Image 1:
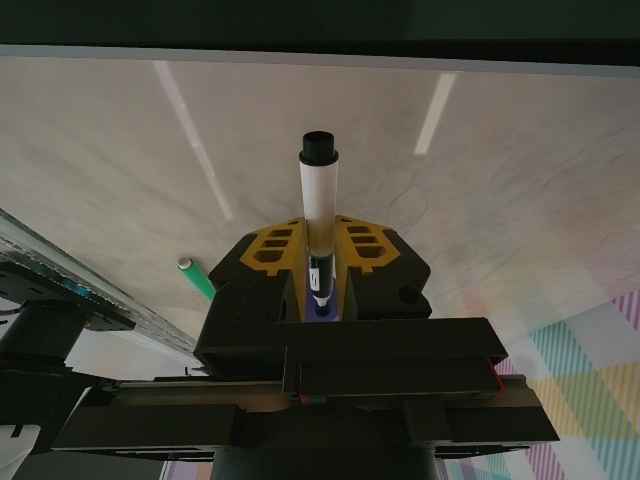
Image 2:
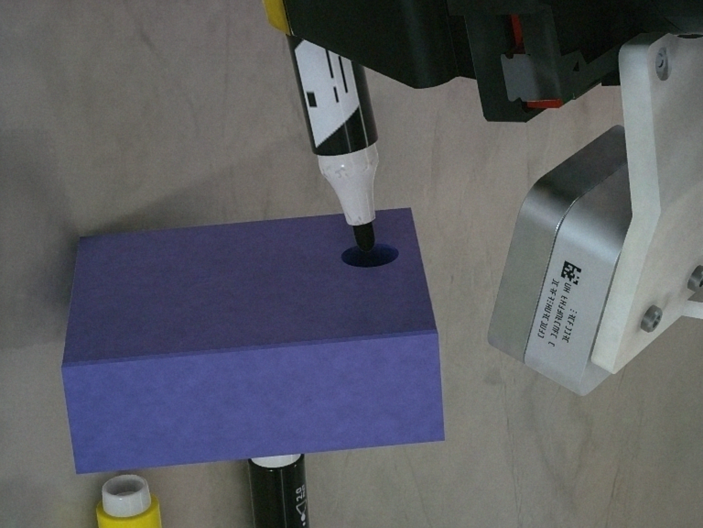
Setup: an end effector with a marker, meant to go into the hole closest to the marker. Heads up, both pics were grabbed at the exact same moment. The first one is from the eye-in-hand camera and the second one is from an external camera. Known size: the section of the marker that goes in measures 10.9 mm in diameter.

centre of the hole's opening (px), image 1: (322, 308)
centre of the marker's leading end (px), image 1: (322, 307)
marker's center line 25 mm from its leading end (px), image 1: (321, 290)
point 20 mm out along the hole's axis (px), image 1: (322, 298)
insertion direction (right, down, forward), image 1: [0.00, 0.61, 0.79]
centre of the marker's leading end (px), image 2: (367, 251)
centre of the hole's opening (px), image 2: (369, 255)
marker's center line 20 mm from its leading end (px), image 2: (350, 169)
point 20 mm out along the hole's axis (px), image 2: (363, 173)
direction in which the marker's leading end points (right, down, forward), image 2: [0.20, 0.92, 0.34]
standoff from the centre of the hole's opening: 1 mm
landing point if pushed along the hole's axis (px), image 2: (368, 255)
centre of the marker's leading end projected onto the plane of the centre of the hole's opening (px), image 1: (322, 308)

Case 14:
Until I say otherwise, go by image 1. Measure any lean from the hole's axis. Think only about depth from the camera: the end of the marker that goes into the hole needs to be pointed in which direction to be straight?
Away from the camera

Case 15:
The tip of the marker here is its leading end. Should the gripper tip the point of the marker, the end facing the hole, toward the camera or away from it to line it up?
Away from it

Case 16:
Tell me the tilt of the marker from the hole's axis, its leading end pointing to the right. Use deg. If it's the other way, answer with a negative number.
1

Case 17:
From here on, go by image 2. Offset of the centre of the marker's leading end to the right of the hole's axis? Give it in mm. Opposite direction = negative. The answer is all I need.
0

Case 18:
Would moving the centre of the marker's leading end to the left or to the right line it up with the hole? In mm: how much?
0 mm
